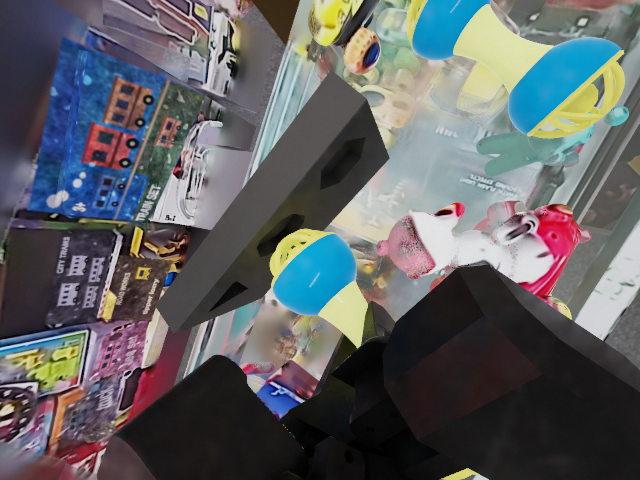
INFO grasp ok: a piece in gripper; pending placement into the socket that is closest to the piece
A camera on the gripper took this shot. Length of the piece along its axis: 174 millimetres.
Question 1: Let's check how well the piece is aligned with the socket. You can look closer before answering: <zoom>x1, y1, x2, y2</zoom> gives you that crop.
<zoom>220, 140, 410, 330</zoom>
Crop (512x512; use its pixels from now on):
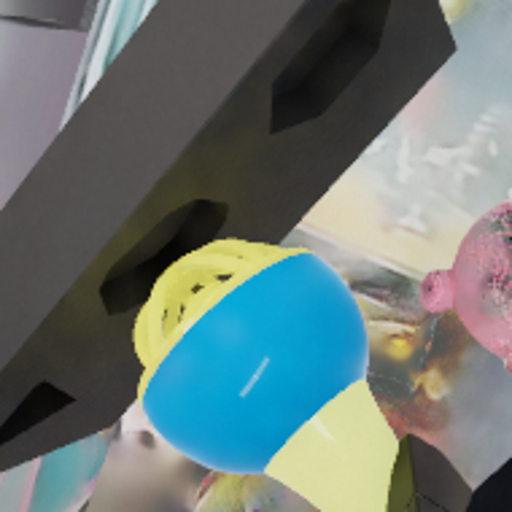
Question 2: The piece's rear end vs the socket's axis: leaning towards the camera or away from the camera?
towards
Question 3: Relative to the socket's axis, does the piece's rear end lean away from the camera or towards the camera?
towards
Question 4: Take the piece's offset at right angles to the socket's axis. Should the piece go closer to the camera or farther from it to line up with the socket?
Farther
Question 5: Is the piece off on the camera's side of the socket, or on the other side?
the camera's side
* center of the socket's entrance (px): (165, 257)
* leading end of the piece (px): (178, 272)
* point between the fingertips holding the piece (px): (388, 481)
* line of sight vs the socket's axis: 69.6°
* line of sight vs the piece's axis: 66.0°
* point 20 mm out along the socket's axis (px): (207, 303)
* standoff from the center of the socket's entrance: 11.6 mm
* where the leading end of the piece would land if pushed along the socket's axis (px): (153, 244)
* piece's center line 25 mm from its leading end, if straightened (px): (236, 336)
